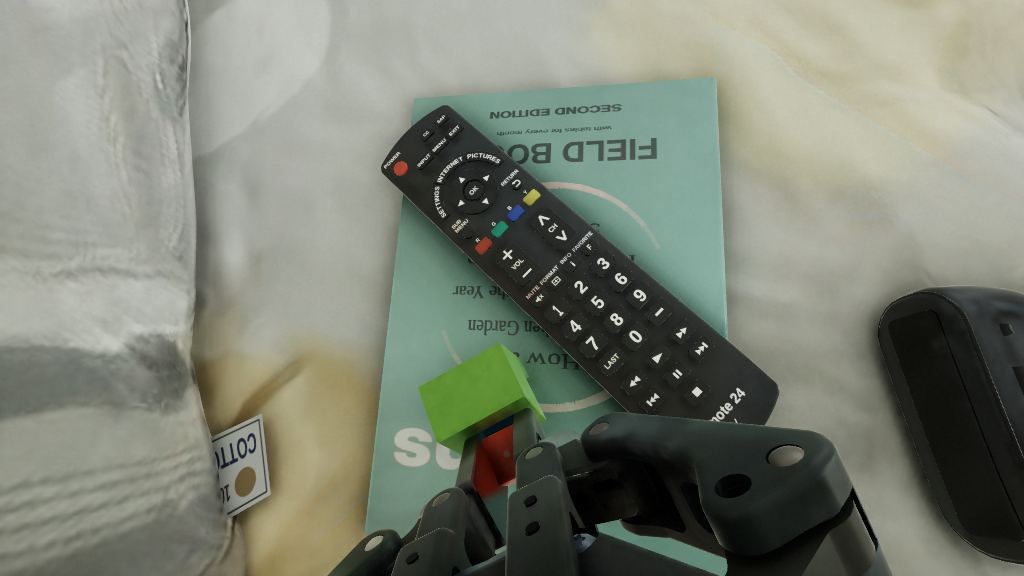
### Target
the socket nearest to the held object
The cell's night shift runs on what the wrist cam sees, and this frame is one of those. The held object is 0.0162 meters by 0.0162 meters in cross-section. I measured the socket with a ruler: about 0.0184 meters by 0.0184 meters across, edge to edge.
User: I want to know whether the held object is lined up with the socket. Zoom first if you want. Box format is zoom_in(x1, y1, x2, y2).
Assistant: zoom_in(460, 380, 560, 480)
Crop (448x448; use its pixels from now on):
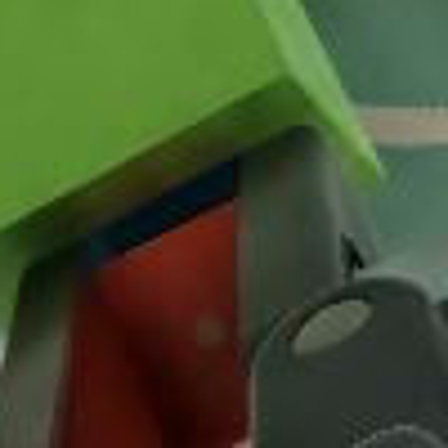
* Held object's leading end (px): x=192, y=239
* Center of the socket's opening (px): x=182, y=227
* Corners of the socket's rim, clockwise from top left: x=48, y=257, x=250, y=147, x=306, y=200, x=121, y=301
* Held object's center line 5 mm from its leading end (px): x=217, y=299
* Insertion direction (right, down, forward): [-0.40, -0.74, 0.54]
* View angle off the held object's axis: 79 degrees

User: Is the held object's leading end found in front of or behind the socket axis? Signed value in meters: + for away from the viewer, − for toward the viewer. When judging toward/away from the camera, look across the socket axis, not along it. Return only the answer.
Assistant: -0.0077

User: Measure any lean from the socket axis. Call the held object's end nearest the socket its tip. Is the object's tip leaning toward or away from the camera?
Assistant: It's leaning toward the camera.

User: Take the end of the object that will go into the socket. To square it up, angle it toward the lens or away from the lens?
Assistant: Away from the lens
